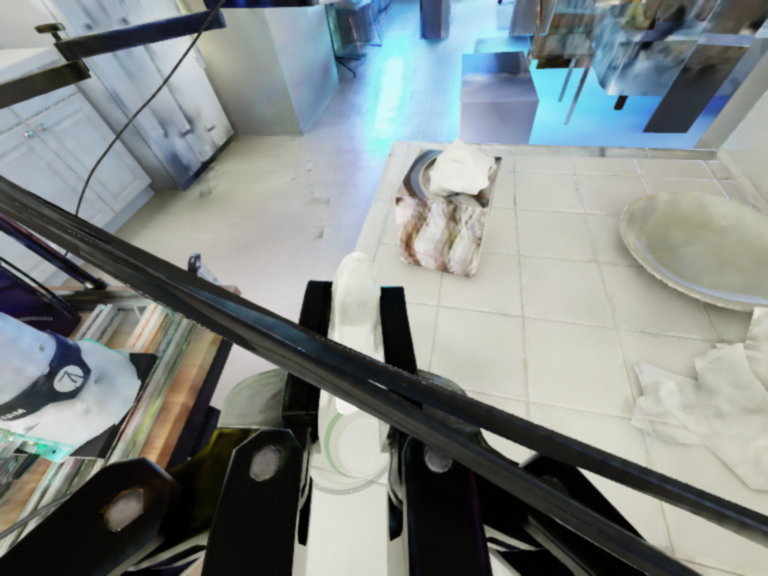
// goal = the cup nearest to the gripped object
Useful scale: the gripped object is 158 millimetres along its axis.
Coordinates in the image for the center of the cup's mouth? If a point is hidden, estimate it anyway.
(344, 422)
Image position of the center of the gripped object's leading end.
(344, 413)
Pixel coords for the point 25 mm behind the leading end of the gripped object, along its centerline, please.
(345, 403)
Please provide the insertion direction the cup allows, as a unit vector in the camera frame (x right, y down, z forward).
[0.09, 0.59, 0.80]
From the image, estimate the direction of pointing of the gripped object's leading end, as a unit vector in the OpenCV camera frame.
[-0.13, 0.56, 0.82]
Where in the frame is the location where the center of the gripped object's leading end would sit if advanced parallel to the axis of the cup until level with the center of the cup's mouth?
(357, 429)
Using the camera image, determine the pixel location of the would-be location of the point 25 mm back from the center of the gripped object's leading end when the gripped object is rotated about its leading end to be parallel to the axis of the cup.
(336, 402)
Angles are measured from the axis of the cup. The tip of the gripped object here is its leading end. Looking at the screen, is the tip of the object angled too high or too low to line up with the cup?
Too high
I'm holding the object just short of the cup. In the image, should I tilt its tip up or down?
Down
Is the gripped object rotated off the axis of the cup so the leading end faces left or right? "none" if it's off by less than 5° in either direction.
left
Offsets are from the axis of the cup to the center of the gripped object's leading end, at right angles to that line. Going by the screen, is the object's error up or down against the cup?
The error is down on the screen.
